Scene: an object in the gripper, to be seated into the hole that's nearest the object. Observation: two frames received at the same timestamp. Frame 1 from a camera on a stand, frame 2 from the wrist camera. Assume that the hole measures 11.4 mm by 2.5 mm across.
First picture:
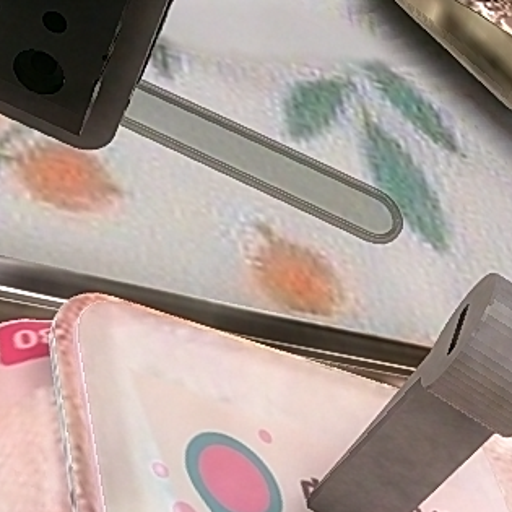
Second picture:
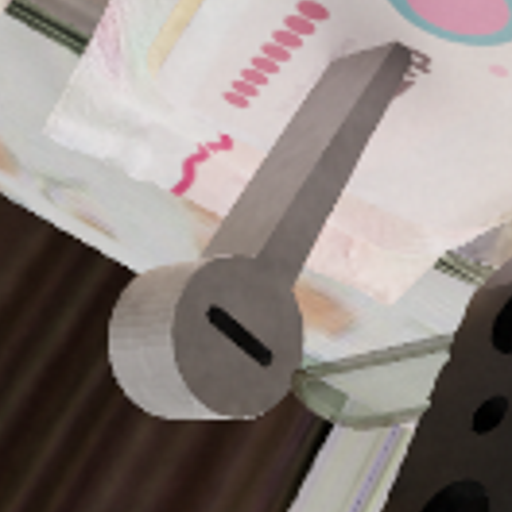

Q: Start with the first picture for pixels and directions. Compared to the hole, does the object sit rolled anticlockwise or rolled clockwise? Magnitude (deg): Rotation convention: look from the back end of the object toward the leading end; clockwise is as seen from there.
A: Clockwise, 2 degrees
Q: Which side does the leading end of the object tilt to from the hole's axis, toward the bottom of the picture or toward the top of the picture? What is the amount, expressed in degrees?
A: Up, 8 degrees
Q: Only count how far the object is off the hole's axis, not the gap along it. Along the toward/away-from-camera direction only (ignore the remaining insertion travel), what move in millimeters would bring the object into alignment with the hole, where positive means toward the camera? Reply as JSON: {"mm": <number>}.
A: {"mm": -2.7}
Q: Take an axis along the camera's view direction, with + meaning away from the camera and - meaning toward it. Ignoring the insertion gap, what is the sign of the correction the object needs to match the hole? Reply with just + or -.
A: +
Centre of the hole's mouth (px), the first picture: [457, 329]
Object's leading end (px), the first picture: [401, 228]
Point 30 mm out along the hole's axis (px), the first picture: [289, 222]
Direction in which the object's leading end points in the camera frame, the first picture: [0.90, 0.37, 0.21]
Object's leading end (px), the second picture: [309, 404]
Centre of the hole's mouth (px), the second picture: [240, 336]
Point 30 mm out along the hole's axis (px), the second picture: [411, 326]
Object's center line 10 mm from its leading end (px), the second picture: [365, 391]
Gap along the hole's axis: 15.8 mm
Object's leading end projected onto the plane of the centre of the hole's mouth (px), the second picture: [227, 403]
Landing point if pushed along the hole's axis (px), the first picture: [490, 285]
